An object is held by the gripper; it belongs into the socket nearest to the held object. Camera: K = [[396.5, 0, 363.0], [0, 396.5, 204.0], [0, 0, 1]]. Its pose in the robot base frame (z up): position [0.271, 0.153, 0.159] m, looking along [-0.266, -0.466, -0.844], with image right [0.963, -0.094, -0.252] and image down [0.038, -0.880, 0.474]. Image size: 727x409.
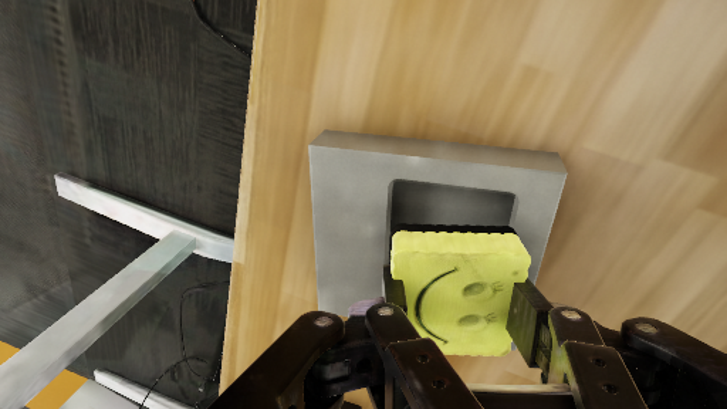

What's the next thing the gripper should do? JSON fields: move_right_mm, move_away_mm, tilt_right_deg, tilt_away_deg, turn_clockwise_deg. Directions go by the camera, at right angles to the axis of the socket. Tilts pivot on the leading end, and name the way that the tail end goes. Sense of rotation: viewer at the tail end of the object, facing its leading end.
{"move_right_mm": -2.9, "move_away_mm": -9.6, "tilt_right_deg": -13, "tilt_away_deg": 4, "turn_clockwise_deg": 0}
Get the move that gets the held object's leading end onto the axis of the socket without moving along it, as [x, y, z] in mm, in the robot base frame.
[-1.9, 9.8, 0.0]
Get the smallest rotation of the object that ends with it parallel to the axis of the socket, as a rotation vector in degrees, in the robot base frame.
[2, -13, 0]
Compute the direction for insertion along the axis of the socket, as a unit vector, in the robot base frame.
[0.00, 0.00, -1.00]
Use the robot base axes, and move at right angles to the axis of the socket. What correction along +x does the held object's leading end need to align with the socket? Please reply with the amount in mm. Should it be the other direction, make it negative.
-1.9
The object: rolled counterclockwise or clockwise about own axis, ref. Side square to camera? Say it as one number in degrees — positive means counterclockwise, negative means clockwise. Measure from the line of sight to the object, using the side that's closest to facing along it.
-18
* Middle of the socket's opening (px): (444, 240)
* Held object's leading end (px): (446, 276)
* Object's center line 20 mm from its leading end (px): (455, 307)
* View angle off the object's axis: 37°
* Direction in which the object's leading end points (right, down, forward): [0.03, -0.43, 0.90]
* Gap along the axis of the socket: 13.1 mm
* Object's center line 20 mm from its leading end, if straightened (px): (443, 308)
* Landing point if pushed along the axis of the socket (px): (449, 258)
